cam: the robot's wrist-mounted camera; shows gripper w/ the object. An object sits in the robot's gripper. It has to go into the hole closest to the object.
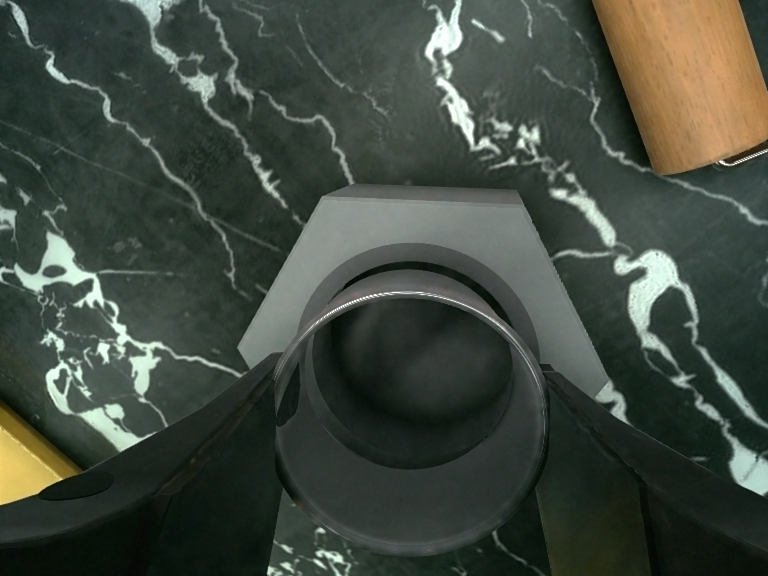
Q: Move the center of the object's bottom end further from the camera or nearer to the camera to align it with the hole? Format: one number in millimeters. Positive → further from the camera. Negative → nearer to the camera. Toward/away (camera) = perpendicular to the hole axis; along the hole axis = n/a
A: 0
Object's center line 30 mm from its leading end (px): (407, 419)
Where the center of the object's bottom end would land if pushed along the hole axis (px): (411, 362)
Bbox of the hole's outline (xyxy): [312, 261, 521, 457]
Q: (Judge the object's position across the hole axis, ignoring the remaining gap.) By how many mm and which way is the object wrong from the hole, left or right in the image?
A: 1 mm left
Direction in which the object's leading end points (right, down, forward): [0.05, -0.19, 0.98]
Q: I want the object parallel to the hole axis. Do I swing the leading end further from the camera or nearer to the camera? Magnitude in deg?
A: Nearer, 6°
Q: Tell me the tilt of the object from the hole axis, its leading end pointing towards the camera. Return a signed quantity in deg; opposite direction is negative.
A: -6
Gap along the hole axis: 8 mm
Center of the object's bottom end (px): (407, 373)
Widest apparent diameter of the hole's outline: 211 px
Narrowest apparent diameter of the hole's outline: 193 px
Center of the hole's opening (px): (413, 363)
